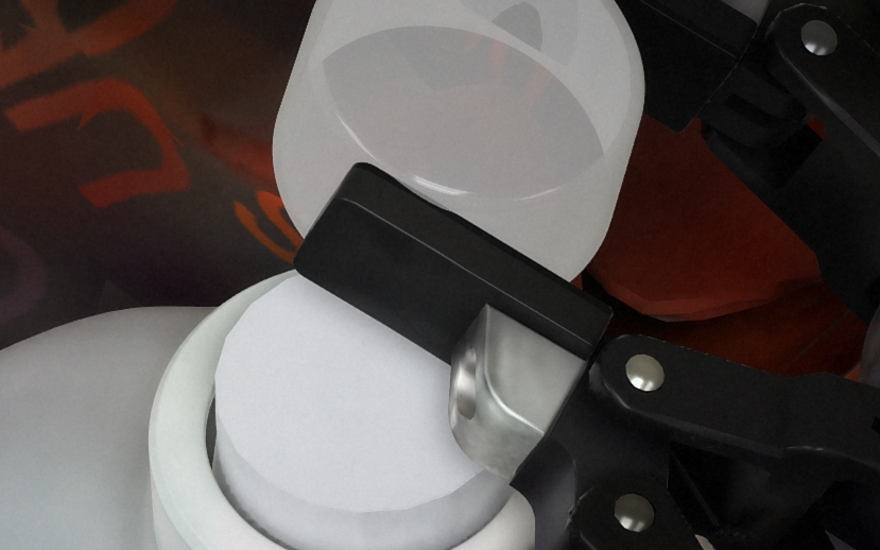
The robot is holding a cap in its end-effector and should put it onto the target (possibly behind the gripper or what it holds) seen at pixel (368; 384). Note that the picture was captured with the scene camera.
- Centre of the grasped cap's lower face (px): (444, 166)
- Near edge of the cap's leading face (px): (438, 317)
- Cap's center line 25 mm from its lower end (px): (478, 63)
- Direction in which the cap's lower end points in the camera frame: [-0.15, 0.48, 0.86]
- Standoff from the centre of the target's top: 15.8 mm
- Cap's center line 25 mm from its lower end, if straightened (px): (448, 47)
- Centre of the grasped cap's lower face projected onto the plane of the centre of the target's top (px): (441, 237)

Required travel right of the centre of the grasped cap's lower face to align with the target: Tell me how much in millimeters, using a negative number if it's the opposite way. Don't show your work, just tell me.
-9.2

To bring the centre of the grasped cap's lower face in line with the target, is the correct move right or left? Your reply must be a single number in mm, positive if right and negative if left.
-9.2

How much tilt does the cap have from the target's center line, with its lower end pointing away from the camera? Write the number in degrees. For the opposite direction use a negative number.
+5

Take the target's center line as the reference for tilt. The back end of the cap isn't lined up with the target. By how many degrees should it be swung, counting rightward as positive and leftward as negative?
-9°

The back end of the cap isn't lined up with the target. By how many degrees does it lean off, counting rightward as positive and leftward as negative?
+9°

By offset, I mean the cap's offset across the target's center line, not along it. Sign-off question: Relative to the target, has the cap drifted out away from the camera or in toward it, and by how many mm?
Out away from the camera, 24.3 mm

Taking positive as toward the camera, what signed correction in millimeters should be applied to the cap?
+24.3 mm
